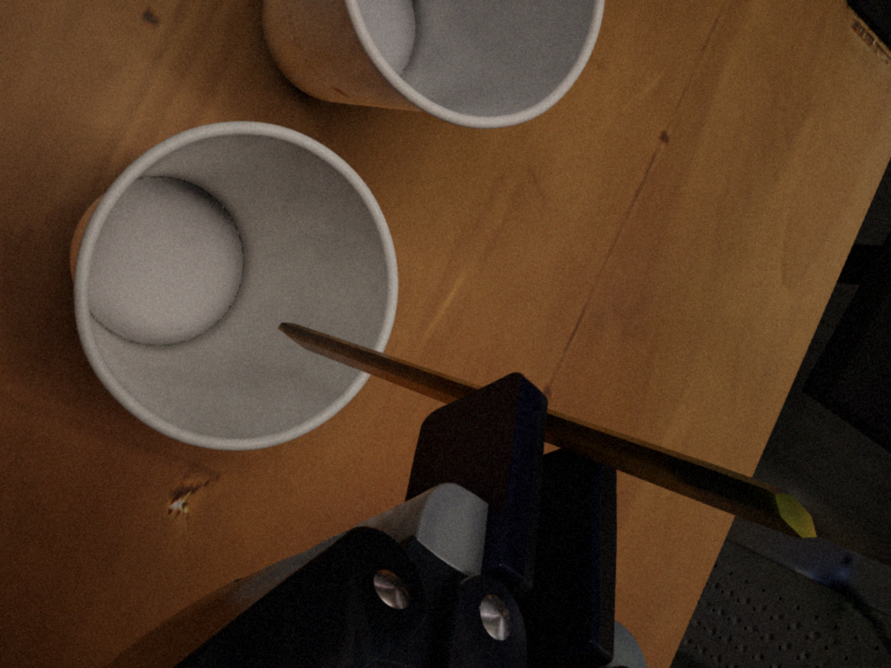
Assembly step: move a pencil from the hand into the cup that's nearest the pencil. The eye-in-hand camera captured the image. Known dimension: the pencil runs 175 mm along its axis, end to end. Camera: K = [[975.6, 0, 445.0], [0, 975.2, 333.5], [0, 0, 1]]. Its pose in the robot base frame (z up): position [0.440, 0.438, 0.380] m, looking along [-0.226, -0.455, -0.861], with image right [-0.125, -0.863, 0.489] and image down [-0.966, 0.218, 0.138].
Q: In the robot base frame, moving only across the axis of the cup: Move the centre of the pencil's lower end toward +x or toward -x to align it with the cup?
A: +x

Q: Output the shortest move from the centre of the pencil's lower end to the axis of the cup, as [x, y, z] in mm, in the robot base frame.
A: [11.6, 5.5, 0.0]

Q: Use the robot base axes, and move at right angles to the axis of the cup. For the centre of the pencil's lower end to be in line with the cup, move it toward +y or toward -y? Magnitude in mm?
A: 5.5 mm +y

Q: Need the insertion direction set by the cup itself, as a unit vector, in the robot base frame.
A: [0.00, 0.00, -1.00]

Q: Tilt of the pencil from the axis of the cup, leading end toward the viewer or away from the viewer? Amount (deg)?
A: 0 degrees

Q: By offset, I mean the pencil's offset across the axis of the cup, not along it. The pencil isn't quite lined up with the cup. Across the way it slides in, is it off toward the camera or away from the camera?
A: away

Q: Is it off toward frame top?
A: No

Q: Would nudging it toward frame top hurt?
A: No

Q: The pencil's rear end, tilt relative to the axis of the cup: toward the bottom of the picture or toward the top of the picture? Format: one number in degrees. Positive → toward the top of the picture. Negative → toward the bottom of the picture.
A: 1

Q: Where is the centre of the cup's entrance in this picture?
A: (250, 291)

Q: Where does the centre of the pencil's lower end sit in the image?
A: (278, 328)

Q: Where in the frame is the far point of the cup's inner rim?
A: (381, 338)

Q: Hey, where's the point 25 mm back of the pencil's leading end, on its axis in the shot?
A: (313, 341)

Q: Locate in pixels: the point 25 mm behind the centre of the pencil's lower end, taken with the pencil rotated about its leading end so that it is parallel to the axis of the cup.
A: (312, 342)

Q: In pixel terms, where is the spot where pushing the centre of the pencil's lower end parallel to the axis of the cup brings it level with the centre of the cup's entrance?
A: (277, 328)

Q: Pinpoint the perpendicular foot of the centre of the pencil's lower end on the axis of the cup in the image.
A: (252, 291)
